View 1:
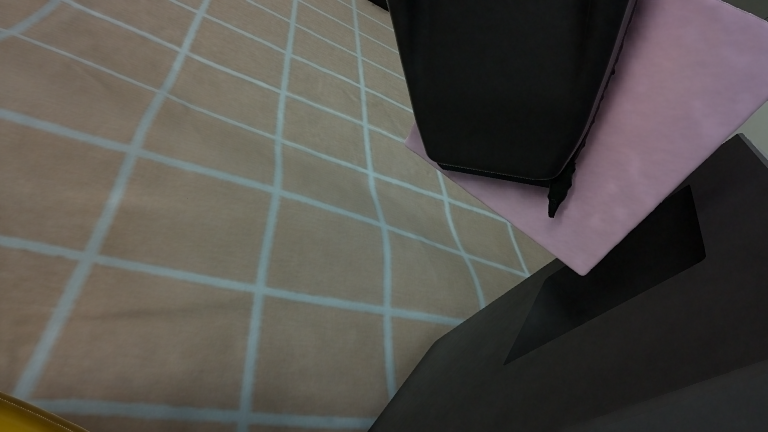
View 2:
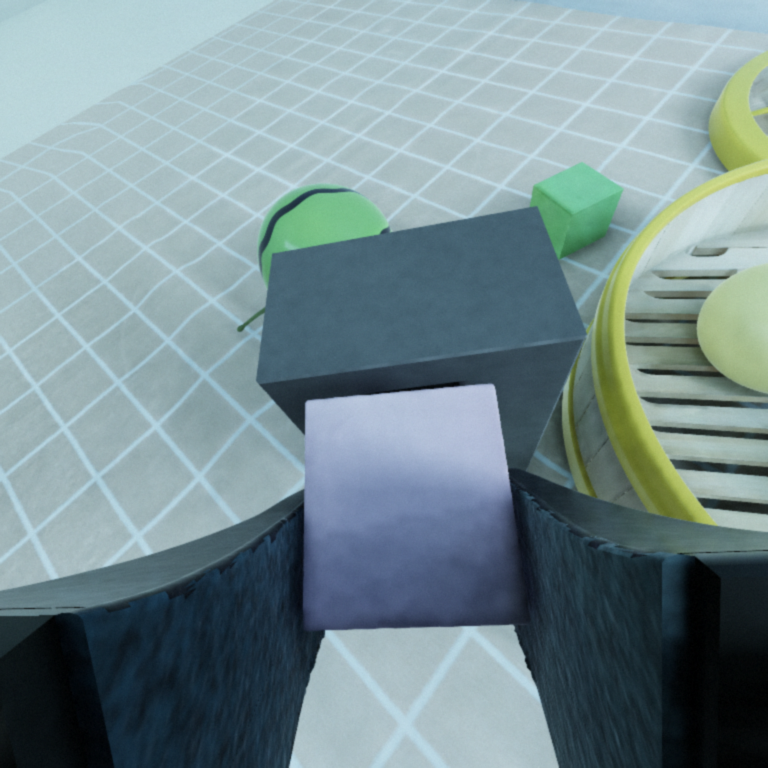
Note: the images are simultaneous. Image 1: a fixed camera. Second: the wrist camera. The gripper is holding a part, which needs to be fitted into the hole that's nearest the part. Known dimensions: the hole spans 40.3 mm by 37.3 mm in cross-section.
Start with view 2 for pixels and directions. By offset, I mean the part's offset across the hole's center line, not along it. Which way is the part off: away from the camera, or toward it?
toward

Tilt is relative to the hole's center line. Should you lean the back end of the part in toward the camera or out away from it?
toward
